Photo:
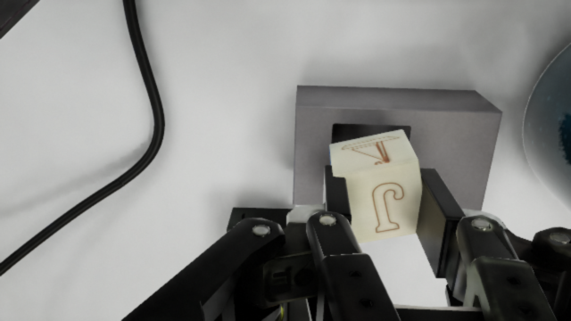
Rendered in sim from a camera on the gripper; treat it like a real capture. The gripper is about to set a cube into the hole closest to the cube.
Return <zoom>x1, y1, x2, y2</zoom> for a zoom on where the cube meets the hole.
<zoom>300, 80, 440, 220</zoom>
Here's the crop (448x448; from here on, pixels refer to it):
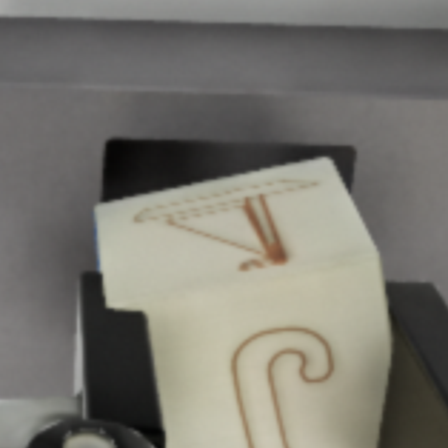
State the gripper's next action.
Twist the cube 15° clockwise, as seen from its tail end. Then push it straight in.
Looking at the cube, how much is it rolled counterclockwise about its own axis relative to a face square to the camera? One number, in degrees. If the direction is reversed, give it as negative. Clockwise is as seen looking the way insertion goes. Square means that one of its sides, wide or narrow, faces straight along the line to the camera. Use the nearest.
-4
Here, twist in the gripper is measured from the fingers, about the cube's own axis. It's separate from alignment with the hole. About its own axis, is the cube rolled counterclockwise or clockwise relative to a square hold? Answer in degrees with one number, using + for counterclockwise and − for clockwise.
+15
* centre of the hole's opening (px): (219, 255)
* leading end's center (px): (229, 283)
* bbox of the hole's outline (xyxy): [91, 137, 357, 366]
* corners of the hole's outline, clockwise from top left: (105, 137), (357, 146), (327, 366), (91, 357)
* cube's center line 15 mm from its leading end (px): (244, 337)
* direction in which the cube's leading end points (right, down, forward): [0.05, -0.42, 0.91]
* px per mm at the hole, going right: 7.7
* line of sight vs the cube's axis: 27°
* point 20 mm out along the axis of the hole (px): (239, 322)
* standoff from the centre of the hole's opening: 8.2 mm
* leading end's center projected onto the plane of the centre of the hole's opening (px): (221, 257)
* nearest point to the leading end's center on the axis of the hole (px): (227, 281)
